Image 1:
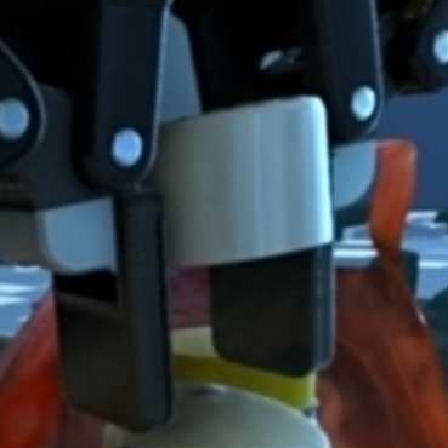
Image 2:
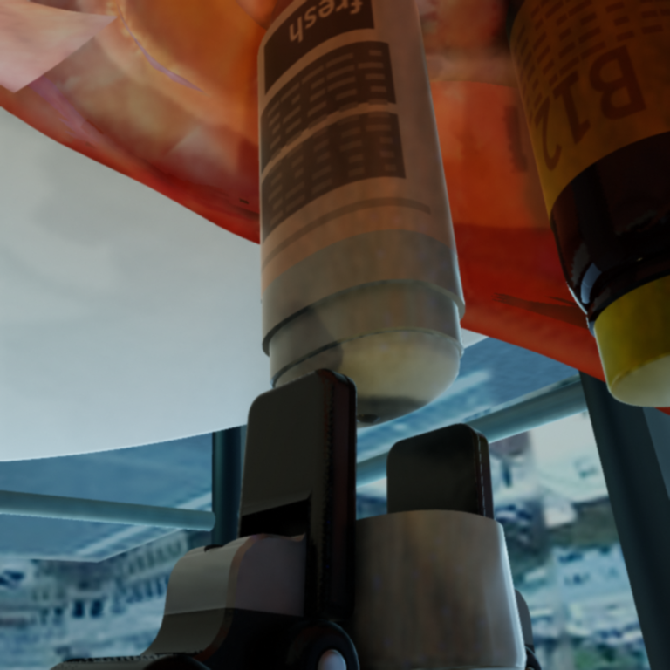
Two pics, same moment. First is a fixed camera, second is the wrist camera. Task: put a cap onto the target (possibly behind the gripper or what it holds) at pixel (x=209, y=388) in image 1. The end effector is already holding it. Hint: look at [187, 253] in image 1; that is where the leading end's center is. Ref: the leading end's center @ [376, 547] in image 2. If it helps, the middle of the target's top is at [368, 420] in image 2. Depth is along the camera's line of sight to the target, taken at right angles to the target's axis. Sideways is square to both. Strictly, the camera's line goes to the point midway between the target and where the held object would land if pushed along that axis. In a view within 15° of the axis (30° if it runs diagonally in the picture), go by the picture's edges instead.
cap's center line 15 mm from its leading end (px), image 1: [179, 162]
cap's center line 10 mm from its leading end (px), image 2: [381, 610]
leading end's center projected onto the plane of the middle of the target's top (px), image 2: [364, 414]
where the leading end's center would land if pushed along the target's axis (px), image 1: [186, 388]
